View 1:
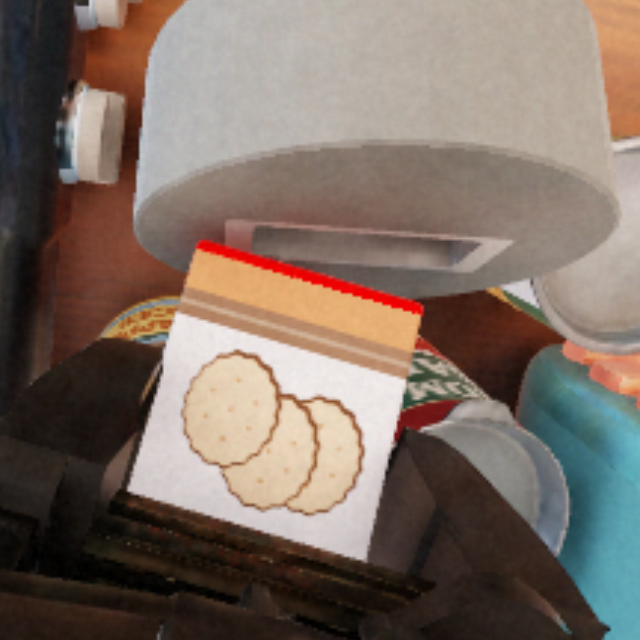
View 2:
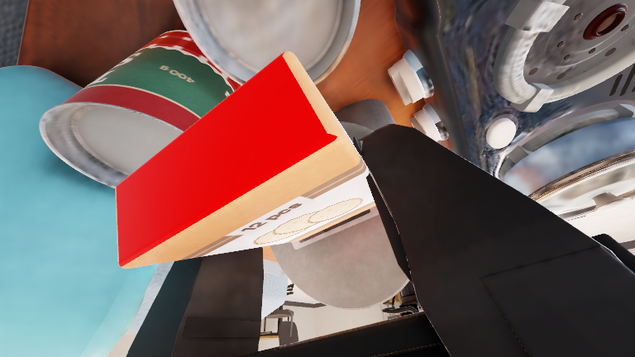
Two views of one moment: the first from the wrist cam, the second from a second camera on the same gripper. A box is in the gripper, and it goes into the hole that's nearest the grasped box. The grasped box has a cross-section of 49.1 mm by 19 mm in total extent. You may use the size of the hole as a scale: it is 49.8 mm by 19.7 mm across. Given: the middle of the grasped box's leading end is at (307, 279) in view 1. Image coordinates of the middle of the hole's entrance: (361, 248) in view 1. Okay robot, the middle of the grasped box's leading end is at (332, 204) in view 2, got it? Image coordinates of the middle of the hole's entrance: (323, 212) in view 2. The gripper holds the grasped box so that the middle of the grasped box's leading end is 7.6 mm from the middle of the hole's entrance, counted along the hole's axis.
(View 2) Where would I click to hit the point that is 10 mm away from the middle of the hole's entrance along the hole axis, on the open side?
(313, 215)
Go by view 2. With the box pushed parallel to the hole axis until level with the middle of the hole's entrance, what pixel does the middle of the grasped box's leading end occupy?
(339, 202)
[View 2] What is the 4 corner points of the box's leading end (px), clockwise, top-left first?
(287, 207), (369, 164), (389, 200), (298, 241)
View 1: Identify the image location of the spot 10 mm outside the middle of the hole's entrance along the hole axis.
(361, 292)
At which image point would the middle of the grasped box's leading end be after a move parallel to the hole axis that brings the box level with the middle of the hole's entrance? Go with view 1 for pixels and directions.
(308, 245)
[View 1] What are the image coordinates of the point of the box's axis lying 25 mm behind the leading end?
(277, 391)
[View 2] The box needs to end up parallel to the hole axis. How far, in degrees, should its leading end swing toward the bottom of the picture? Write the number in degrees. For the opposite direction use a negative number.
-8
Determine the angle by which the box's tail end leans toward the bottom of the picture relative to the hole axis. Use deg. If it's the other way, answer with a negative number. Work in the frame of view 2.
-8
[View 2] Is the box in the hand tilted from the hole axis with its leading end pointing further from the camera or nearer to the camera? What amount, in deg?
Further, 12°
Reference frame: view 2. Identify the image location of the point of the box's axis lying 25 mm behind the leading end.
(310, 198)
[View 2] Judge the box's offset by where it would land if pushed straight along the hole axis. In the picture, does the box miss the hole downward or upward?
It misses upward in the picture.
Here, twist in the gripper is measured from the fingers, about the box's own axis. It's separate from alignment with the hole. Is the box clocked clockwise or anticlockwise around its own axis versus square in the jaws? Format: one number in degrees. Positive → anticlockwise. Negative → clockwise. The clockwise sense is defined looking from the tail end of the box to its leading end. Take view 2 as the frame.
2
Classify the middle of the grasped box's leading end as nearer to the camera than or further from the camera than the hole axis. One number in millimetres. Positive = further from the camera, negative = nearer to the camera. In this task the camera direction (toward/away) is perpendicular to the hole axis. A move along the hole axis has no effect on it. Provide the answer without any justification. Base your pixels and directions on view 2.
-11
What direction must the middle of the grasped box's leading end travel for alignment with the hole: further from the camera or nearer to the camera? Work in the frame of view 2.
Further
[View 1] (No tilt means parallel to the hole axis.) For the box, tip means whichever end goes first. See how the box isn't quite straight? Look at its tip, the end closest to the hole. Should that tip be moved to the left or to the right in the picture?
Left
